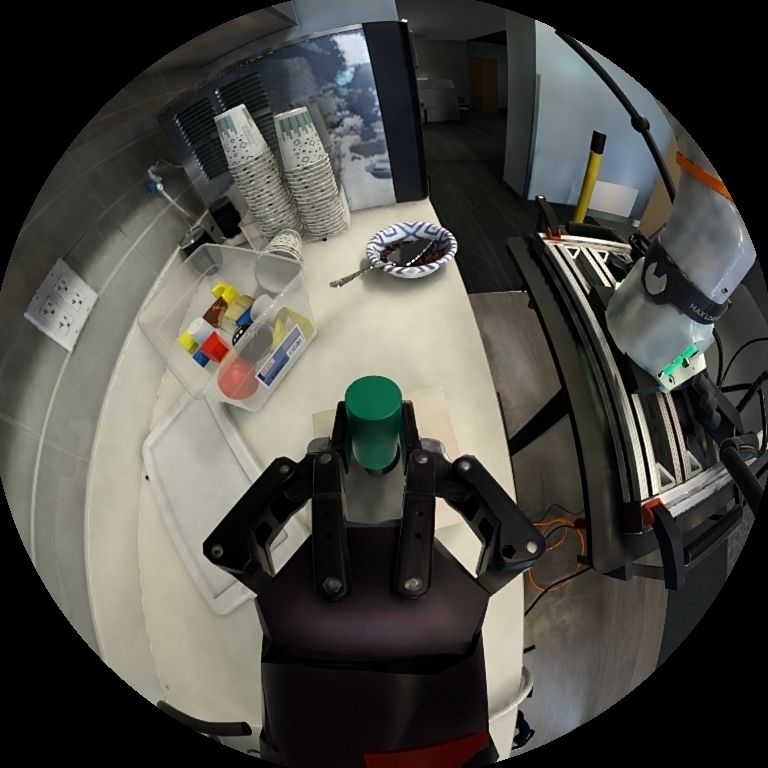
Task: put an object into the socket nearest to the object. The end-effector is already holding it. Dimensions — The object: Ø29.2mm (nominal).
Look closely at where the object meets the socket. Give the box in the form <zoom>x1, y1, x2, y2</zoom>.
<zoom>310, 380, 450, 520</zoom>
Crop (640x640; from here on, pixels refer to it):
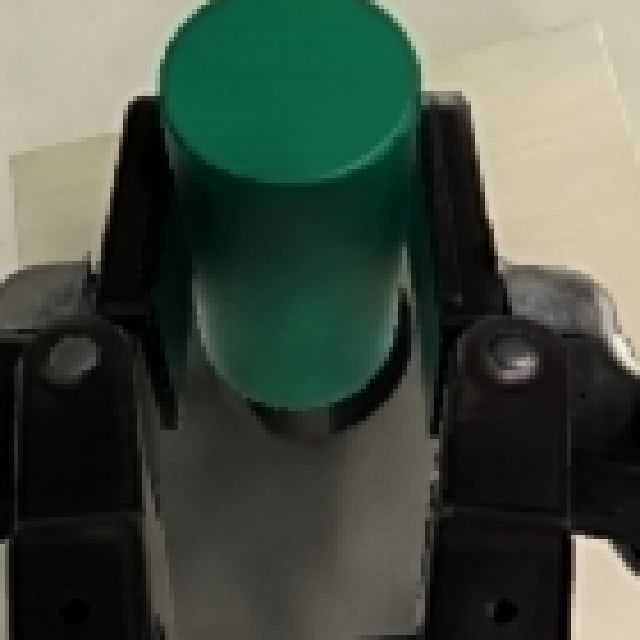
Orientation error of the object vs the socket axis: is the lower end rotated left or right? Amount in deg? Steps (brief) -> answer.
Lower end at (297, 322)
50 mm back along its center line: (291, 132)
If it were straight, that would be at (217, 229)
The difference has a component of 67.5 px right
At about 8.51 px/mm, that's 67.5 / 8.51 = 7.9 mm
Its rear end leans asin(7.9 / 50) = 9° that way, so its lower end points left
=> 9 degrees left
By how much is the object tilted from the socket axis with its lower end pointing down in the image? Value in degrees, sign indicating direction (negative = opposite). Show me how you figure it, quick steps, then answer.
Lower end at (297, 322)
50 mm back along its center line: (291, 132)
If it were straight, that would be at (217, 229)
The difference has a component of 100.2 px up in the image
At about 8.23 px/mm, that's 100.2 / 8.23 = 12.2 mm
Its rear end leans asin(12.2 / 50) = 14° that way, so its lower end points down in the image
=> 14
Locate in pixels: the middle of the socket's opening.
(307, 333)
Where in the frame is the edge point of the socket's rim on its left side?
(203, 335)
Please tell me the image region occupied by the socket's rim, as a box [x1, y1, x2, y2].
[204, 233, 413, 437]
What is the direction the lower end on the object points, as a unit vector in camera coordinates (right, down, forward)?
[-0.01, 0.65, 0.76]
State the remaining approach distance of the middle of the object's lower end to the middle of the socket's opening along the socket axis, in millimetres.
Hard to tell from this far: roughly 0 to 19 mm. A closer look would settle it.
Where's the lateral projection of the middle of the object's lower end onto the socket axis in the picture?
(298, 322)
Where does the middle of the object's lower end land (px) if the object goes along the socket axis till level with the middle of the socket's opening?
(307, 332)
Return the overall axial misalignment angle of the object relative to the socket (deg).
17
